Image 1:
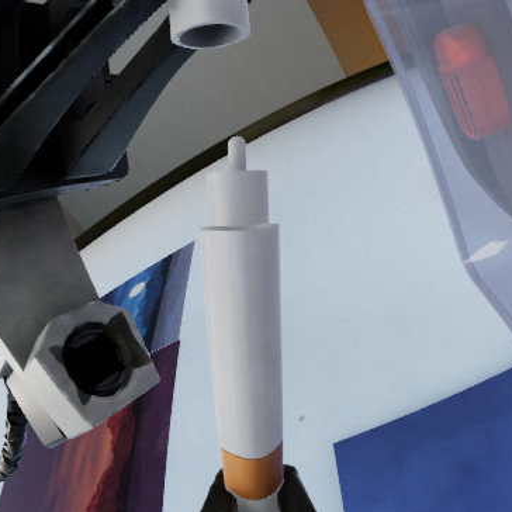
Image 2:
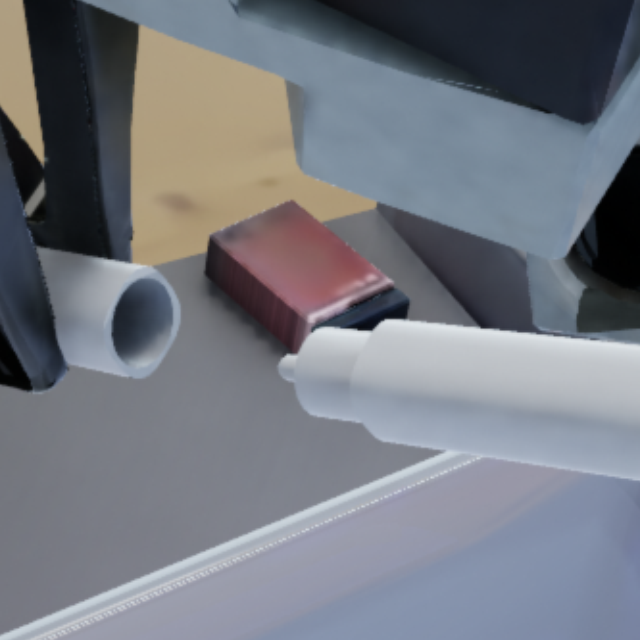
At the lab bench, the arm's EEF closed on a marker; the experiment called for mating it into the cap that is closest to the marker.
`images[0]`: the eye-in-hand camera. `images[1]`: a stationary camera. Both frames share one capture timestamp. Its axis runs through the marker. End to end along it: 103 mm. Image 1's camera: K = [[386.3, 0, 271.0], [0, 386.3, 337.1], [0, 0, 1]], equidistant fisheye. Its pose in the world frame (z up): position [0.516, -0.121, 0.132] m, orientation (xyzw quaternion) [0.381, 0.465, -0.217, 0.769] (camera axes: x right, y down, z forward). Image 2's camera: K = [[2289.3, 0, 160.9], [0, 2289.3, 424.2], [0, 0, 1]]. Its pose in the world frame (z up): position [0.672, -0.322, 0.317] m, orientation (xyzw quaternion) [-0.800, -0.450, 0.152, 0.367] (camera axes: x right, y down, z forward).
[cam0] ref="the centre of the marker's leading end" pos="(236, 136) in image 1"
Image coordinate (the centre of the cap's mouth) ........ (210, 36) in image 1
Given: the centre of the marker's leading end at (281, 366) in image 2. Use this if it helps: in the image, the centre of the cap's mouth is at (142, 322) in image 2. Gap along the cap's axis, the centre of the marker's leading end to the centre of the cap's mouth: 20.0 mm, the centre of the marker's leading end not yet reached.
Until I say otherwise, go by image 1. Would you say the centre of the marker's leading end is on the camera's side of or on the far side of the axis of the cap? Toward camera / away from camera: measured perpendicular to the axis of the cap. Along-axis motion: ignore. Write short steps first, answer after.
Image 1: leading end at (236, 136), cap at (210, 36)
Image 2: leading end at (281, 366), cap at (142, 322)
Let g be the gap along the axis, d the offset away from image 1's camera, and s the offset to the right in image 1
s ≈ 2.7 mm
In image 1 it looks 17.7 mm out along the axis: 0.92 g + 0.39 d - 0.01 s = 17.7
In image 2 it looks 16.8 mm out along the axis: 0.75 g - 0.61 d + 0.26 s = 16.8
Solving: g = 20.0 mm, d = -1.8 mm
Final answer: camera's side
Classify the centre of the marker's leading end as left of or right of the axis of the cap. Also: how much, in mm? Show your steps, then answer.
Leading end at (236, 136), cap at (210, 36)
Gap along the axis ≈ 20.0 mm
Pushed straight in, it lands at (226, 30)
Its miss has a component of 15.7 px right
Scale that way ≈ 5.82 px/mm
Offset = 15.7 / 5.82 = 2.7 mm
Final answer: right, 2.7 mm
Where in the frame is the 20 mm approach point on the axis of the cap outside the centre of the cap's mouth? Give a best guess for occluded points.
(220, 139)
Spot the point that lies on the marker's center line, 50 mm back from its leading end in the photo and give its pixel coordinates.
(248, 399)
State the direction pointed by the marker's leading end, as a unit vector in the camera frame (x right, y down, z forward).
[-0.03, -0.92, -0.38]
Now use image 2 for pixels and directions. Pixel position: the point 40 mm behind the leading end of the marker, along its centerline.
(573, 404)
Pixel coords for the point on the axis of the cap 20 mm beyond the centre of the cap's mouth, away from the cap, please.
(270, 348)
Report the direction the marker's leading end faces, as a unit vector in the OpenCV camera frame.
[-0.73, -0.12, 0.67]
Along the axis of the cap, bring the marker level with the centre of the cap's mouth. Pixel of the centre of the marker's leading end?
(154, 340)
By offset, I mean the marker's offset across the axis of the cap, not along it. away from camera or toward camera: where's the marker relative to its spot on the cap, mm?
away from camera, 2.7 mm
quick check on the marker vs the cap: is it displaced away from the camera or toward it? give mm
away from the camera, 2.7 mm
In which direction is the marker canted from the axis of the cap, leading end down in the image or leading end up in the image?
down
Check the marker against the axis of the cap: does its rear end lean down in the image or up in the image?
up
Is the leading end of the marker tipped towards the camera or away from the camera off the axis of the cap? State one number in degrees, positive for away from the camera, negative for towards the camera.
2
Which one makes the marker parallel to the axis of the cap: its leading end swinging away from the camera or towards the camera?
towards
